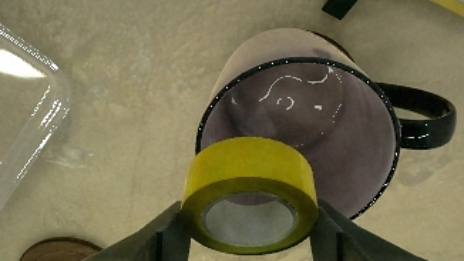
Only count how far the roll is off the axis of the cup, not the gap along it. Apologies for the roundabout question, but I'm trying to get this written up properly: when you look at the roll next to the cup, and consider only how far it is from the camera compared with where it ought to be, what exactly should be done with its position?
Move it farther from the camera

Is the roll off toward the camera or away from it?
toward

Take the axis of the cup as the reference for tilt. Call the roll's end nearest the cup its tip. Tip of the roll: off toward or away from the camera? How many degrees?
Toward, 17°

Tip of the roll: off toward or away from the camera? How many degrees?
Toward, 17°

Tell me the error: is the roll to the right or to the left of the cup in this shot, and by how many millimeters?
To the left, 20.1 millimeters
